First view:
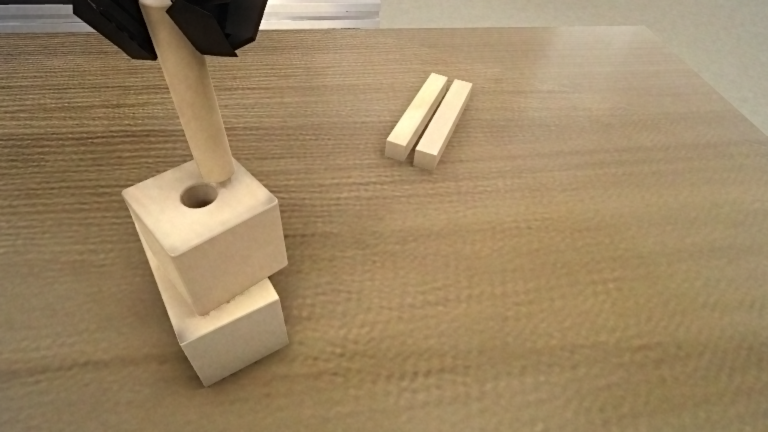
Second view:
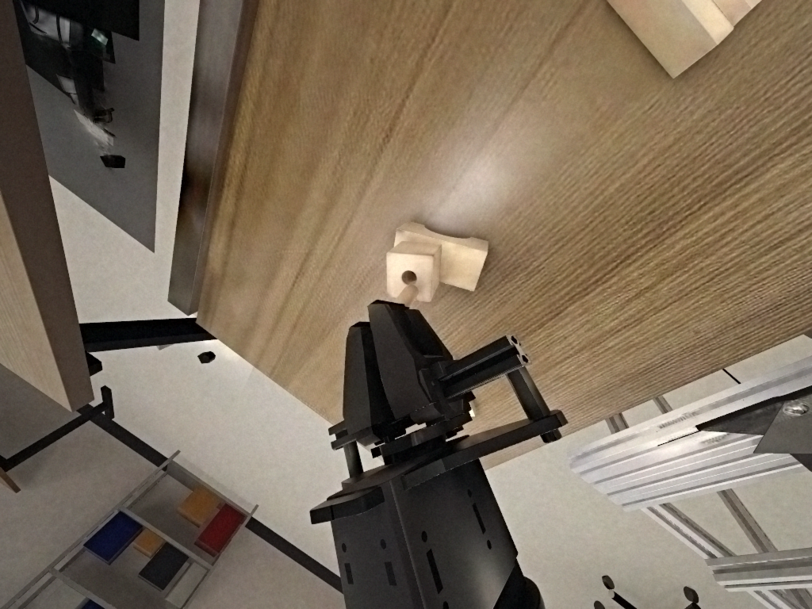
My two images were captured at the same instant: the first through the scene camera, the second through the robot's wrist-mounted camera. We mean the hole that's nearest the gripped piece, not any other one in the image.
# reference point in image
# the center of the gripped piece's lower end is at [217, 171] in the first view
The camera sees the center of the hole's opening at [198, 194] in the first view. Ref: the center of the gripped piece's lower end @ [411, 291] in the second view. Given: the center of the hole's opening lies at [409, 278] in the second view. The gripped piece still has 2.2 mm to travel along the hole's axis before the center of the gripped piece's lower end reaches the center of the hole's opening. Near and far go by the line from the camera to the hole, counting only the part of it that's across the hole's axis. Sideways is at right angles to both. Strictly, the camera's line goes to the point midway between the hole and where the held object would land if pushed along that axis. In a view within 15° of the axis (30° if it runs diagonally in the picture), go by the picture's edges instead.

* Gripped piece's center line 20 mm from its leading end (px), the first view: [198, 111]
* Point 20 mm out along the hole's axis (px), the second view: [398, 291]
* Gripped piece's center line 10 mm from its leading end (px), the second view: [406, 297]
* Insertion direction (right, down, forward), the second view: [0.29, -0.45, 0.85]
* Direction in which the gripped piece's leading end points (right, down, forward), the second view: [0.29, -0.43, 0.85]
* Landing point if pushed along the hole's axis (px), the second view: [412, 289]
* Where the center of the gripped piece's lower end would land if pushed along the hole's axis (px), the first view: [219, 177]

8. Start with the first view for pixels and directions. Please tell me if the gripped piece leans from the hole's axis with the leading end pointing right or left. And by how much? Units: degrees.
Right, 0.8 deg

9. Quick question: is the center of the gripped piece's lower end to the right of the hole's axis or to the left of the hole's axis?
Right

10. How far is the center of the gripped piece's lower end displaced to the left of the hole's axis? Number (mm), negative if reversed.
-6.4

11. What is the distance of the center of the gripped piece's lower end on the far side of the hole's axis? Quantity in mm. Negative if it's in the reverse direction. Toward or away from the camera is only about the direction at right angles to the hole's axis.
4.4

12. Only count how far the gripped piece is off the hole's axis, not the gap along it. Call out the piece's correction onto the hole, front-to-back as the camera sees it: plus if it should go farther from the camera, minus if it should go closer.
-4.4 mm
